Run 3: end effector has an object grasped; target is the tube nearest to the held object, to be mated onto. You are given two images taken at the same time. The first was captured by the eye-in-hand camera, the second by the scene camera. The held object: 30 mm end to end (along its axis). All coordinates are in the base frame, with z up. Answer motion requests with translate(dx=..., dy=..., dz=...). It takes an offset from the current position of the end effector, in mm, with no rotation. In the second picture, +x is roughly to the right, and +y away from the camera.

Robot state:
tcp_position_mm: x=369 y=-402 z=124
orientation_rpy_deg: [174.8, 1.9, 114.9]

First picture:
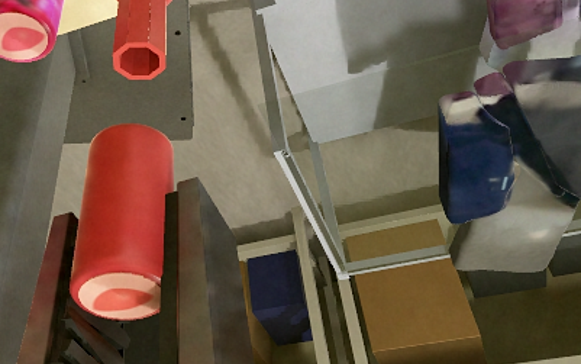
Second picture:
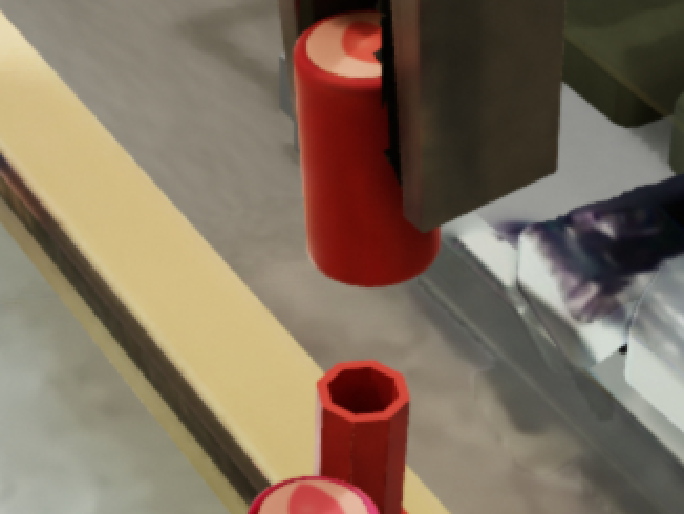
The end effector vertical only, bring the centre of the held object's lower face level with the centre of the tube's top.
translate(dx=0, dy=0, dz=-25)
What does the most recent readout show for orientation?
[174.8, 1.9, 114.9]
